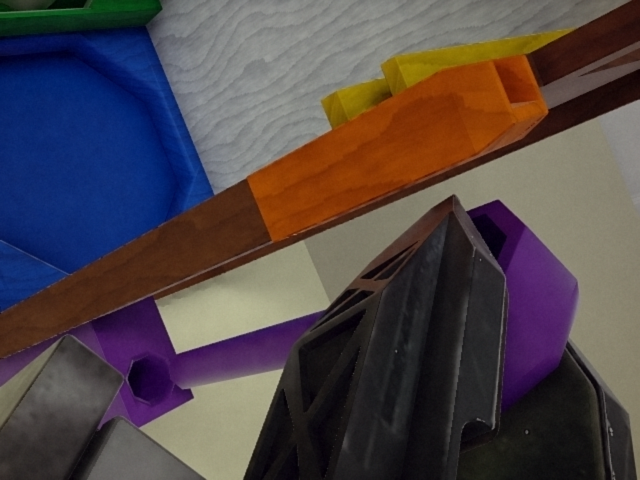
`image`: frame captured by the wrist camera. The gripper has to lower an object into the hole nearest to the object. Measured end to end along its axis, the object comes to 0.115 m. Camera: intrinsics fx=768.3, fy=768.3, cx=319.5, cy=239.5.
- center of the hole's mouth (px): (151, 378)
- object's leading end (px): (181, 371)
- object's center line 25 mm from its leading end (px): (227, 360)
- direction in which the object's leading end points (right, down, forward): [-0.56, 0.24, 0.79]
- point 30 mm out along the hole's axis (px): (218, 358)
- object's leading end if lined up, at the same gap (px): (166, 373)
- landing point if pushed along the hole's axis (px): (166, 375)
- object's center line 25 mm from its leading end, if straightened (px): (239, 355)

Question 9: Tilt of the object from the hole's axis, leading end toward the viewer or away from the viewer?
away

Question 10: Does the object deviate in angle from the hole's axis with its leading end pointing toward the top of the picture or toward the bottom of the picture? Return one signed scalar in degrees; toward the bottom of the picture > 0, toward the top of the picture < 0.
-1

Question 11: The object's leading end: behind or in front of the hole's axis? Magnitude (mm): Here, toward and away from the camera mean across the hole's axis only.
5 mm behind

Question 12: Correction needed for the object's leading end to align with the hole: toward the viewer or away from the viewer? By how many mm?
5 mm toward
